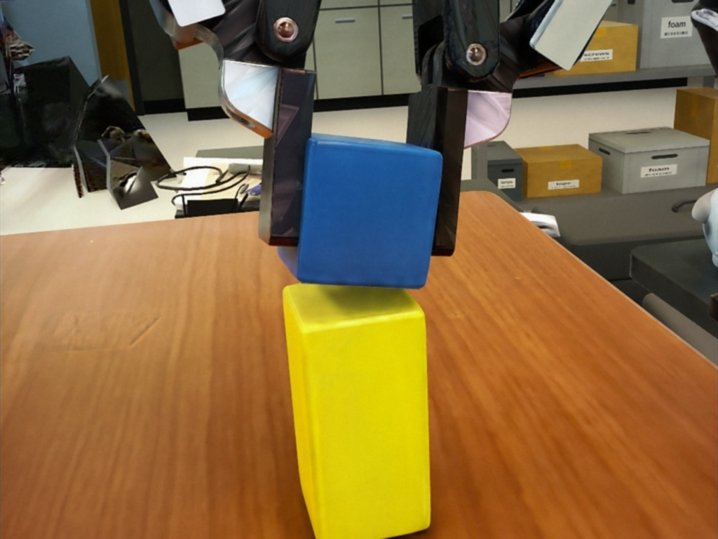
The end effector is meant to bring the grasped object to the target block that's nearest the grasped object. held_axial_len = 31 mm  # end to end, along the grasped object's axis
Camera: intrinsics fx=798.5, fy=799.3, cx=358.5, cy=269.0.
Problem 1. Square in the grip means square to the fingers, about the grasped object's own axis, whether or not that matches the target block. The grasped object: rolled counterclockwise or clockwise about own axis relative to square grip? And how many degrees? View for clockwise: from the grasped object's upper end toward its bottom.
counterclockwise, 2°

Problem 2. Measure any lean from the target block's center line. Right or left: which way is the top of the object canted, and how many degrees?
Right, 10 degrees

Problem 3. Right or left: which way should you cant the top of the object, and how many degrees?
Left, 10 degrees

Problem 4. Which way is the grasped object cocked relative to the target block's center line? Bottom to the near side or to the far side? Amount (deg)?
near side, 8°

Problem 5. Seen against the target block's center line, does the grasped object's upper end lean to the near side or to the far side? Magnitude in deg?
far side, 8°
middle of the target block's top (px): [349, 296]
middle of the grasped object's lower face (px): [347, 272]
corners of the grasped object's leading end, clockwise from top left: [274, 255], [390, 262], [429, 291], [296, 284]
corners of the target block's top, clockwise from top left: [280, 283], [392, 268], [427, 310], [299, 329]
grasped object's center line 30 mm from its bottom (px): [362, 144]
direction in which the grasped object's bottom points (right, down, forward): [-0.11, 0.97, 0.20]
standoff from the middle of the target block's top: 6.2 mm
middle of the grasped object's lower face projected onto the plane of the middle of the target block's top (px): [349, 297]
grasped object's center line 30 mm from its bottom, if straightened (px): [340, 145]
